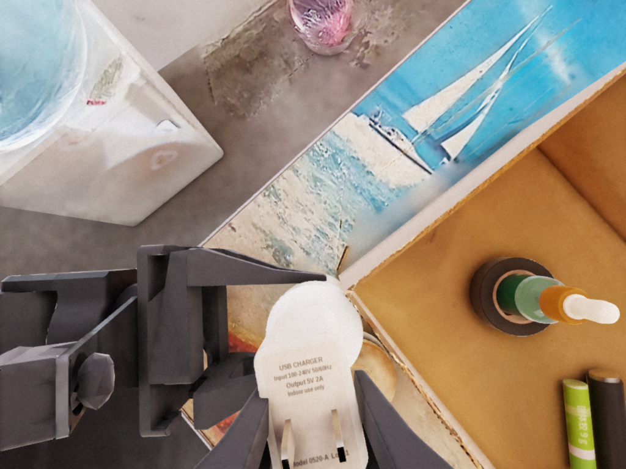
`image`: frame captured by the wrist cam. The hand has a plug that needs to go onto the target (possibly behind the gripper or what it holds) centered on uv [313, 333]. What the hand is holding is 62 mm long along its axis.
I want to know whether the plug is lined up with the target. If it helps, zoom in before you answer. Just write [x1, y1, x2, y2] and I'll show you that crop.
[190, 239, 420, 469]
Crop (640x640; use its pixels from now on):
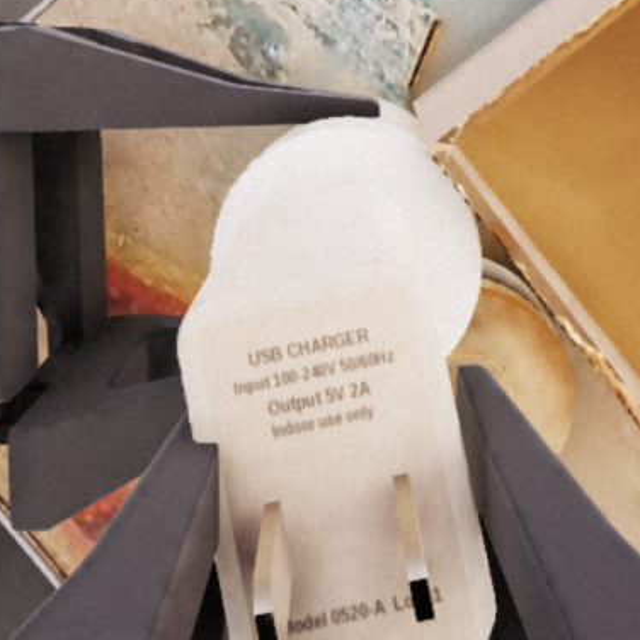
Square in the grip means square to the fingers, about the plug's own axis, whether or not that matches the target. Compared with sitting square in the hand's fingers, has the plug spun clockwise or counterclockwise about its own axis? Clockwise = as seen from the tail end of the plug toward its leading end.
Counterclockwise
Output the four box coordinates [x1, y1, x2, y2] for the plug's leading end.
[227, 179, 444, 471]
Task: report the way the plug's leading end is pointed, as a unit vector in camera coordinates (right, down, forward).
[-0.01, 0.08, 1.00]
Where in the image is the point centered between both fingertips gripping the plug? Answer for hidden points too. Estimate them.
(348, 409)
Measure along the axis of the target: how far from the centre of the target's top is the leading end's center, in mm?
Can't tell exactly from nearly end-on: roughly 14 to 32 mm. A look from the side would settle it.
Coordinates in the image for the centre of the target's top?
(344, 263)
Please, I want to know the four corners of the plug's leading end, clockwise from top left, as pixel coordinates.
(227, 213), (391, 179), (444, 435), (276, 471)
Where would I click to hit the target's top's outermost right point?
(481, 265)
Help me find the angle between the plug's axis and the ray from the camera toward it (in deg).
17 deg
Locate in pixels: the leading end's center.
(334, 323)
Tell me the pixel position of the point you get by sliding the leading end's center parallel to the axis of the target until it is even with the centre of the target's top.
(343, 276)
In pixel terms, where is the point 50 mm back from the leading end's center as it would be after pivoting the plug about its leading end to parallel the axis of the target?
(304, 492)
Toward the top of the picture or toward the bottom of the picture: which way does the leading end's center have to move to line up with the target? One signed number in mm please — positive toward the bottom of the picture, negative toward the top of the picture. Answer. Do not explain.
-2.3
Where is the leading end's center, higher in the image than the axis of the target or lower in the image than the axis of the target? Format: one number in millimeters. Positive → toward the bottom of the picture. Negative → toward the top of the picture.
2.3
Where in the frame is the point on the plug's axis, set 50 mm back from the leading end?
(334, 490)
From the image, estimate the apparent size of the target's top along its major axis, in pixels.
277 px
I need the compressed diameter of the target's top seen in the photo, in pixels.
267 px
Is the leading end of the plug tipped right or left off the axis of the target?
Left
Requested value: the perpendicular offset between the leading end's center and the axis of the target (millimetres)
2.3 mm
